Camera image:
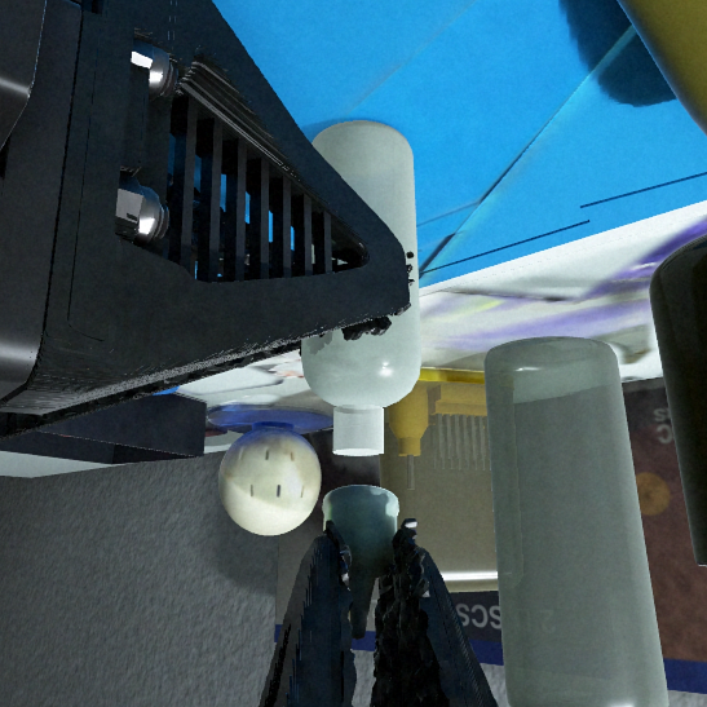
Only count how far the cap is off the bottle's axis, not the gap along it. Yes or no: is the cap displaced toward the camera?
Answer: Yes
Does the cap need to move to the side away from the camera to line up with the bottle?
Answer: Yes
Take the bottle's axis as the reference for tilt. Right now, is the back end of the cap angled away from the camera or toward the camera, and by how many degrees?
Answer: Toward the camera, 22.1 degrees
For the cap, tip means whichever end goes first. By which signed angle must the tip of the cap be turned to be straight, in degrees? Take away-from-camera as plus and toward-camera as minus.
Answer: -22.1°
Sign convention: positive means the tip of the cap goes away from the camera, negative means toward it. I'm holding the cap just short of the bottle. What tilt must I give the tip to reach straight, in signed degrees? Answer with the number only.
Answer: -22.1
